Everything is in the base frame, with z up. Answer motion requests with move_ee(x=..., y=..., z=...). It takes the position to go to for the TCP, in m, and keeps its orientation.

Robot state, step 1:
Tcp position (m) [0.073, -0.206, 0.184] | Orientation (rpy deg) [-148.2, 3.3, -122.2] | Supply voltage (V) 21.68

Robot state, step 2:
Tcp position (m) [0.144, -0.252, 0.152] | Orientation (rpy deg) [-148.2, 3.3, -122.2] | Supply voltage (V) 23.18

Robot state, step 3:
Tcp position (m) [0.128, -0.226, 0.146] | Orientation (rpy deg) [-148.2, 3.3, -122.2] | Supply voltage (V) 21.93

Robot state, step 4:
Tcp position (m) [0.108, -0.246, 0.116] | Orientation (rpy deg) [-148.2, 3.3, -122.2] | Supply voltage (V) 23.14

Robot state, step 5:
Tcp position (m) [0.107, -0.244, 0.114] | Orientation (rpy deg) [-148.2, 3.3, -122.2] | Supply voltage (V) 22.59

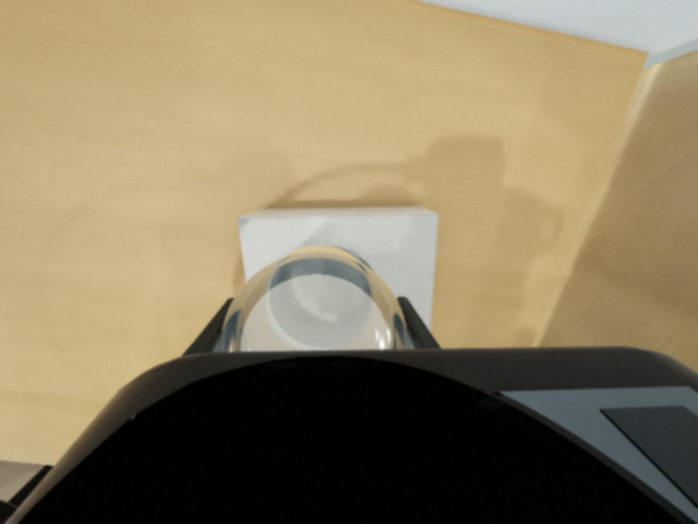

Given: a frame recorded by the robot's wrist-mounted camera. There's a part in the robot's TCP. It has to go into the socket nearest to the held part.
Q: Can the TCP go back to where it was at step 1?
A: move_ee(x=0.073, y=-0.206, z=0.184)
